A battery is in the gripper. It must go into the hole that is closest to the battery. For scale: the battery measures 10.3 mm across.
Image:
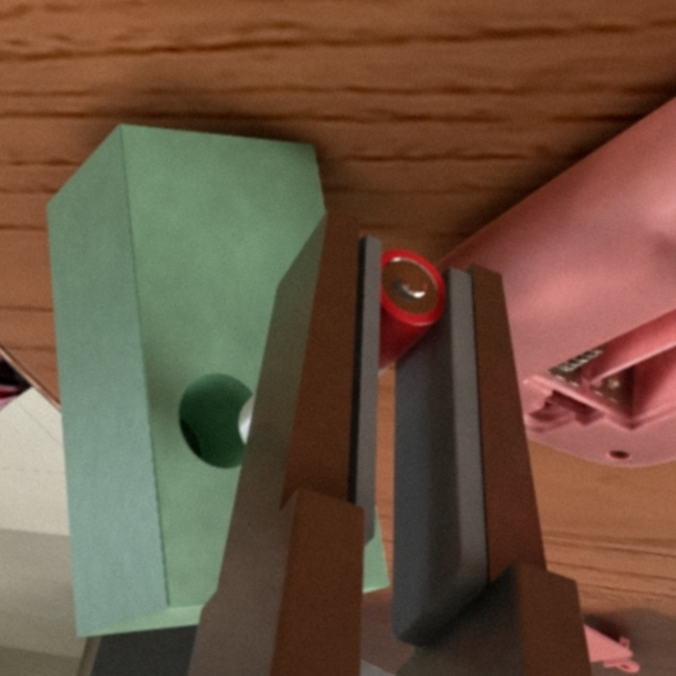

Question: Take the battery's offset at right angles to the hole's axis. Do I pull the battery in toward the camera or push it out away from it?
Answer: Push it out away from the camera, 2.2 mm.
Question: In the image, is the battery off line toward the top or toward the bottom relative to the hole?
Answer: Toward the bottom
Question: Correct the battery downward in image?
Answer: No
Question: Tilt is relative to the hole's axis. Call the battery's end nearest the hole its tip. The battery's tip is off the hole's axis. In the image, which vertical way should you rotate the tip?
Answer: Up
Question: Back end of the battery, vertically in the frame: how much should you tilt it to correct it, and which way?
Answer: 10°, down
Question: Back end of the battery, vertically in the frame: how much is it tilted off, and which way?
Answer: 10°, up
